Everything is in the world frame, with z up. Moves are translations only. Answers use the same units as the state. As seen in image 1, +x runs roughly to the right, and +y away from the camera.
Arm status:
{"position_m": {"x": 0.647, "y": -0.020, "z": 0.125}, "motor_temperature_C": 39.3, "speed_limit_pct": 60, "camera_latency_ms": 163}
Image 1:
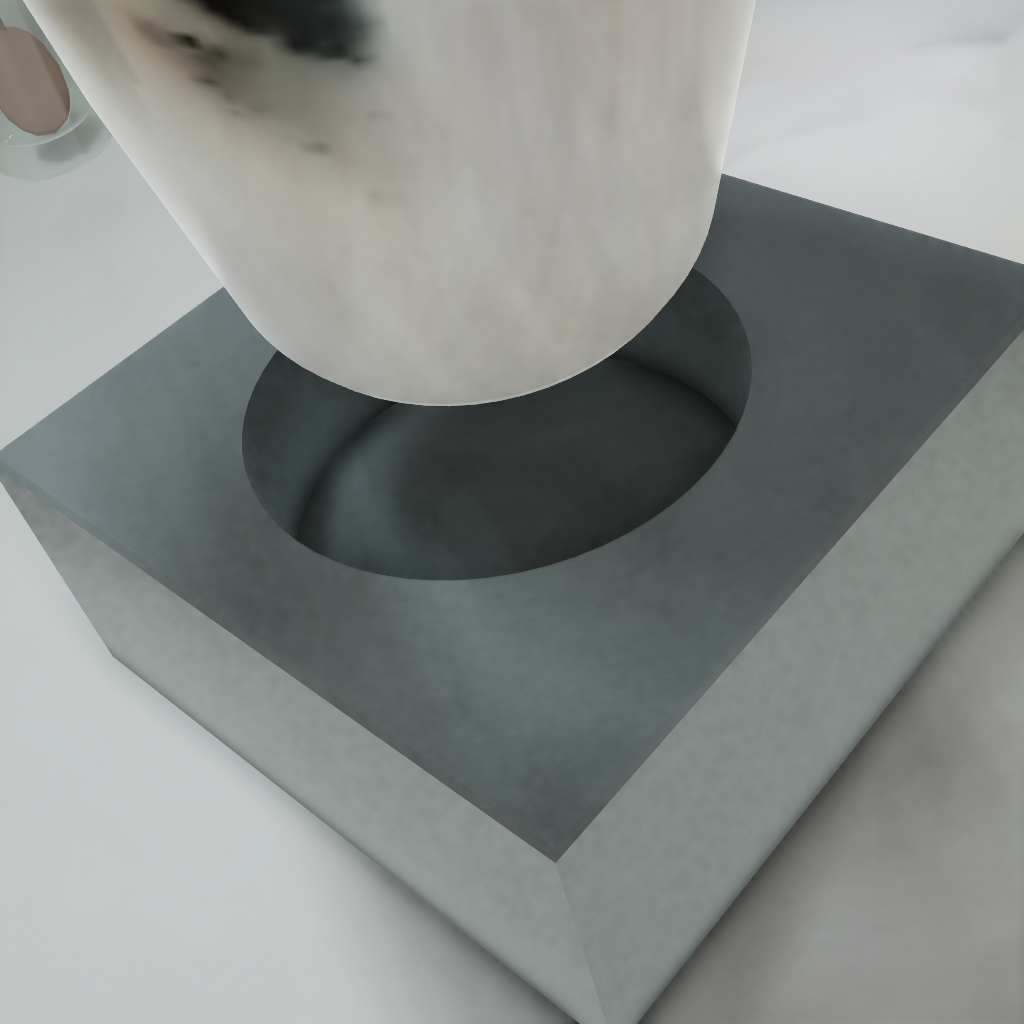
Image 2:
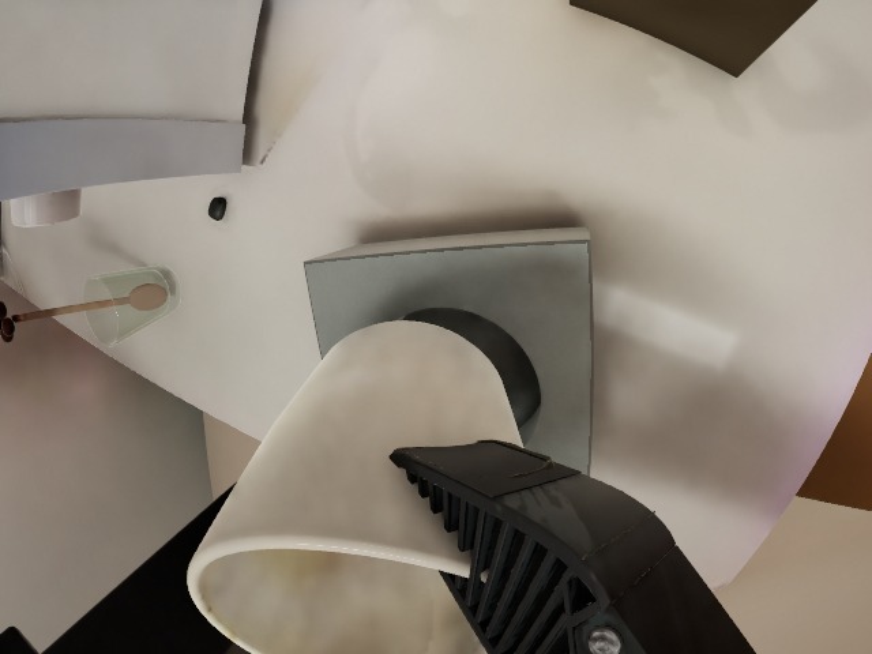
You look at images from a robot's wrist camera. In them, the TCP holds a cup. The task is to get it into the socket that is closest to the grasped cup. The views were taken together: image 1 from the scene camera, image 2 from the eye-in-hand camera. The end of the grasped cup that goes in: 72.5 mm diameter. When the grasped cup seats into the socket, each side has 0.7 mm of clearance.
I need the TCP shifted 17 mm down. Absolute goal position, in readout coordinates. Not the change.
{"x": 0.647, "y": -0.020, "z": 0.108}

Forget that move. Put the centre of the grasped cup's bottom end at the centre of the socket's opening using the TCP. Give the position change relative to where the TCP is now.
{"x": -0.001, "y": -0.011, "z": -0.022}
